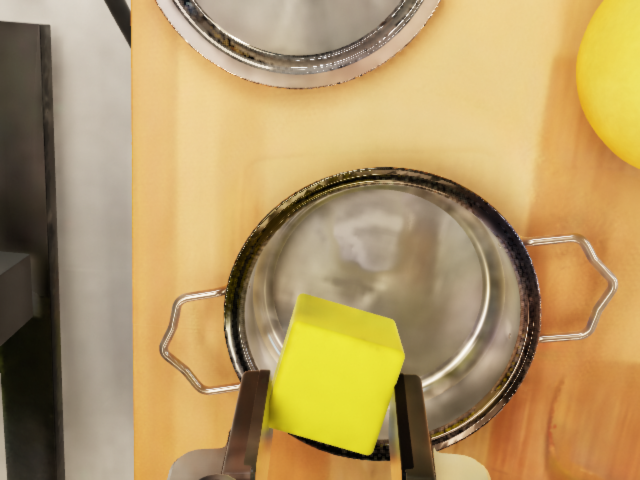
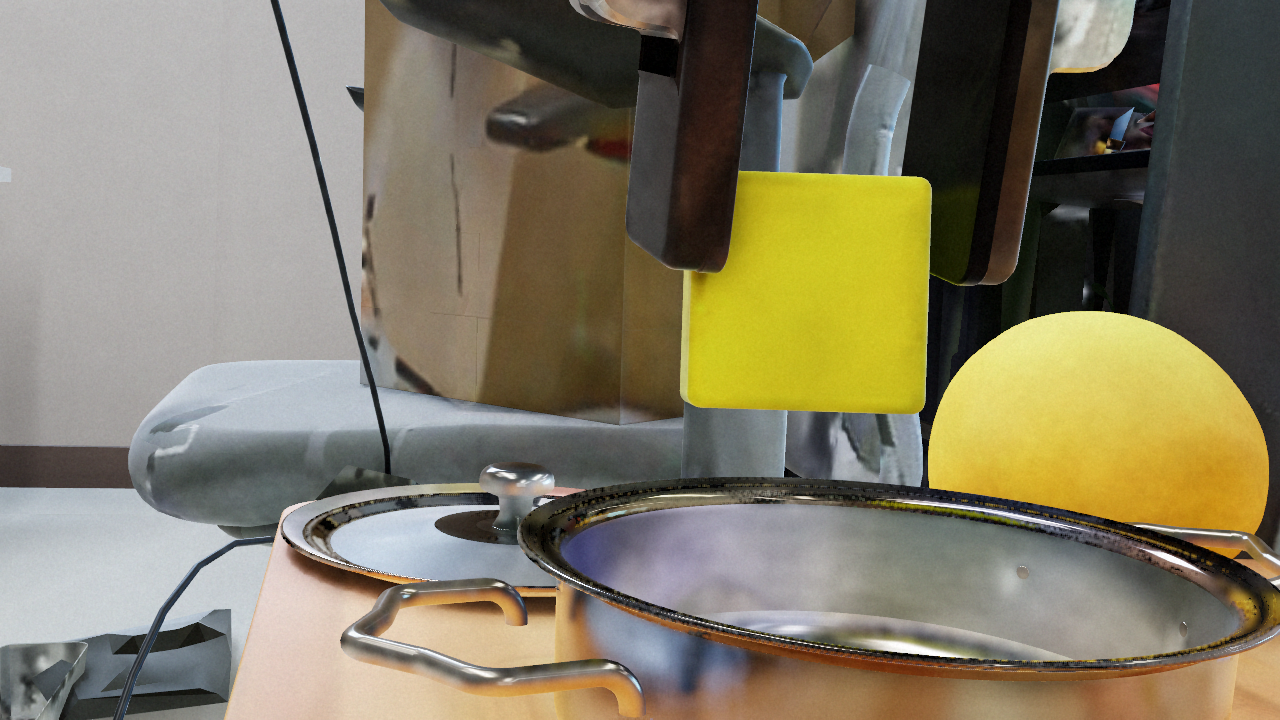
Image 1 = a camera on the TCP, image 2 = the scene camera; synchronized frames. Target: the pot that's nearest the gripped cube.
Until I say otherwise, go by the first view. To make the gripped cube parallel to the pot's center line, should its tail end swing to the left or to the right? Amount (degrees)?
Left, 1 degree
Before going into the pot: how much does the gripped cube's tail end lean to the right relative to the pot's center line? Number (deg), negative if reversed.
+1
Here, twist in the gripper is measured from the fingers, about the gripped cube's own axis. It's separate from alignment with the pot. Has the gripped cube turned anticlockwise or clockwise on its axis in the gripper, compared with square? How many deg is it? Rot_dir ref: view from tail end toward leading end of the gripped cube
Clockwise, 16 degrees
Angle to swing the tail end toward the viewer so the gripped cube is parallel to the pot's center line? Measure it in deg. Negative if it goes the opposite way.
-6
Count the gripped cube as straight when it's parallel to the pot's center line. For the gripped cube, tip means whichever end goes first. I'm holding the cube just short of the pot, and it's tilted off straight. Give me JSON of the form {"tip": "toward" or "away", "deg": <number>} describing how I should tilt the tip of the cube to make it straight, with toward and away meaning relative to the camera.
{"tip": "toward", "deg": 6}
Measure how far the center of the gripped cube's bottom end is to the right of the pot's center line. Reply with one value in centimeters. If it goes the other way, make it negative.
-1.5
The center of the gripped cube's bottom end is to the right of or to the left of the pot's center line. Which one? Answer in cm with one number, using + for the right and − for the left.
-1.5
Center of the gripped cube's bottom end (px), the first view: (333, 351)
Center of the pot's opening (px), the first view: (381, 324)
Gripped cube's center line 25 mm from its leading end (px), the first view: (333, 384)
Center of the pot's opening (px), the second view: (884, 545)
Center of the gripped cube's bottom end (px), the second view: (792, 408)
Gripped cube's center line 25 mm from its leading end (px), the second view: (798, 220)
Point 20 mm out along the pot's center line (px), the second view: (895, 400)
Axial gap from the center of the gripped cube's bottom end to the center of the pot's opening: 1.9 cm
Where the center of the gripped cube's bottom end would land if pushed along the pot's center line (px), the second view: (783, 546)
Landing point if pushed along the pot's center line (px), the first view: (333, 325)
